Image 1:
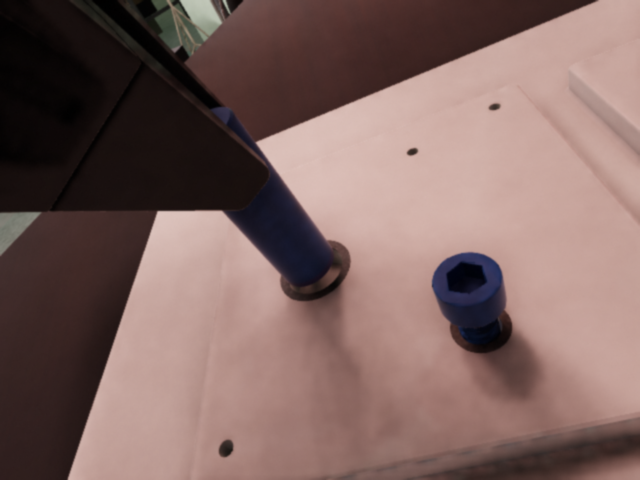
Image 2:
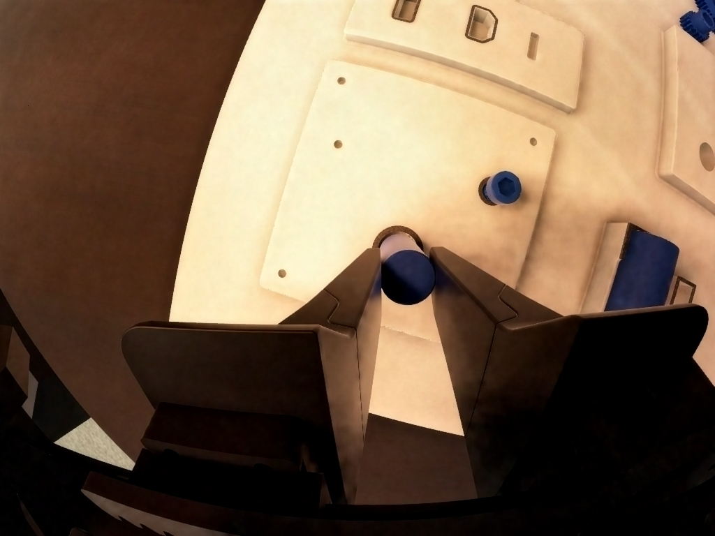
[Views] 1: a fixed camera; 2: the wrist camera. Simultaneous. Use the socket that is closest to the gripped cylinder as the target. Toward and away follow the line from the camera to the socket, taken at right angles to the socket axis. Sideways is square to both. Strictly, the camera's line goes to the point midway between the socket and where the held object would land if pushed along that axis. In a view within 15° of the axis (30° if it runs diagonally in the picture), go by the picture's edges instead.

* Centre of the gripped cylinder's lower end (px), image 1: [309, 263]
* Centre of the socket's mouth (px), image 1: [314, 269]
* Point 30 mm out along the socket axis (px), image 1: [265, 194]
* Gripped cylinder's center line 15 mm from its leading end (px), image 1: [282, 231]
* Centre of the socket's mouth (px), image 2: [397, 251]
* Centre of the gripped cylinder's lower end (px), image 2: [398, 253]
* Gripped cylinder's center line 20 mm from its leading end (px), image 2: [401, 261]
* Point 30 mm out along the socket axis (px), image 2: [401, 257]
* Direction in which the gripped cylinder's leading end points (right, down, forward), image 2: [0.05, -0.18, 0.98]
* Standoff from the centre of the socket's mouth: 3.0 mm
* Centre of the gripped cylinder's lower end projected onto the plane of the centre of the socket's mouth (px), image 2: [398, 252]
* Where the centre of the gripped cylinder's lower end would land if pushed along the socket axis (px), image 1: [313, 270]
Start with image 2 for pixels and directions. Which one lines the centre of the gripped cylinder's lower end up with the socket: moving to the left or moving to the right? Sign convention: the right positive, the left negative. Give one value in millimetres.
-0.2
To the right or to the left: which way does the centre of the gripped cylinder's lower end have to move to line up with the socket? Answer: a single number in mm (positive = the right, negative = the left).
-0.2
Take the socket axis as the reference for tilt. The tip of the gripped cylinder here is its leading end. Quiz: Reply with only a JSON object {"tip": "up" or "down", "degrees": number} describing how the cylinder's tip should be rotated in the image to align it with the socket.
{"tip": "down", "degrees": 4.3}
